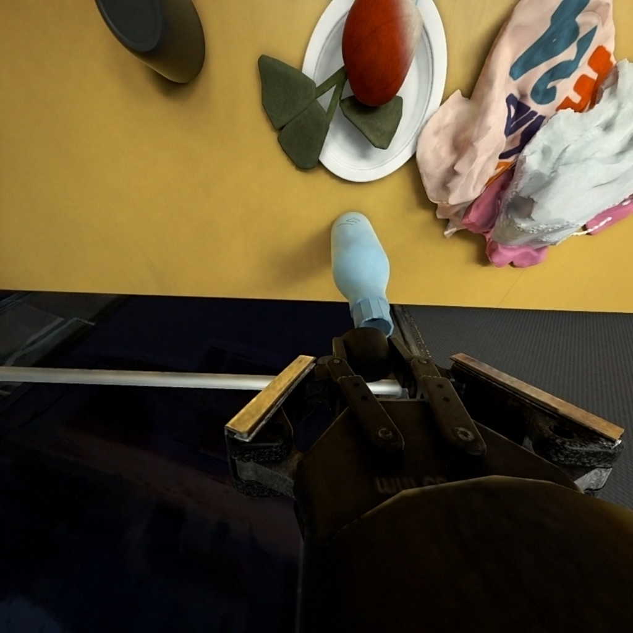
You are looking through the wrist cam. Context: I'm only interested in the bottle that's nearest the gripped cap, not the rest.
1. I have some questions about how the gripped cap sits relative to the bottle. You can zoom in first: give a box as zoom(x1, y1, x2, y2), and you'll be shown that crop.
zoom(290, 280, 420, 410)
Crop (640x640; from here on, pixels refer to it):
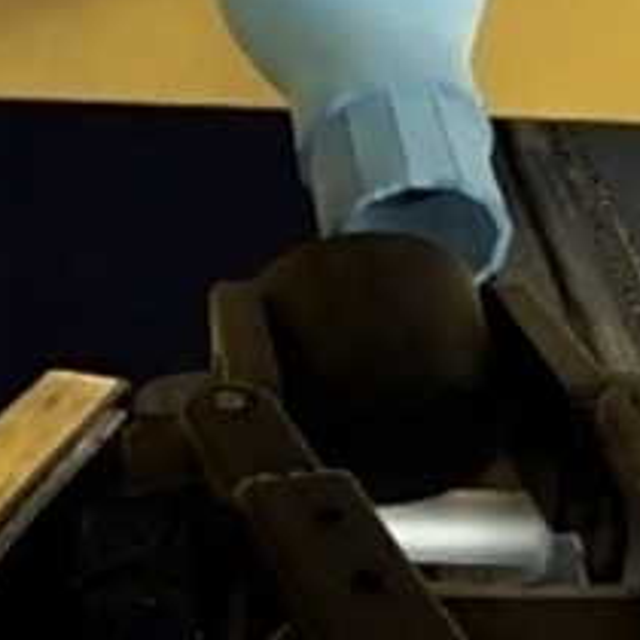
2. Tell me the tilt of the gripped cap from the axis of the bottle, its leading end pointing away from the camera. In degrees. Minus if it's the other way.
-4.1
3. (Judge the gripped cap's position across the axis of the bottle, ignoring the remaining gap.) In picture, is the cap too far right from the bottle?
No
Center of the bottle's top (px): [417, 246]
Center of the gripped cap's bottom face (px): [358, 305]
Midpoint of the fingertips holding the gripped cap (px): [359, 333]
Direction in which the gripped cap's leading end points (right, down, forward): [0.02, -0.70, 0.71]
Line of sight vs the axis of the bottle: 45.8°
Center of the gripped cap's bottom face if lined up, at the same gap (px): [432, 302]
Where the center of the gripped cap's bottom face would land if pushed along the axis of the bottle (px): [348, 250]
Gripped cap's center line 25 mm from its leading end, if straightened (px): [382, 431]
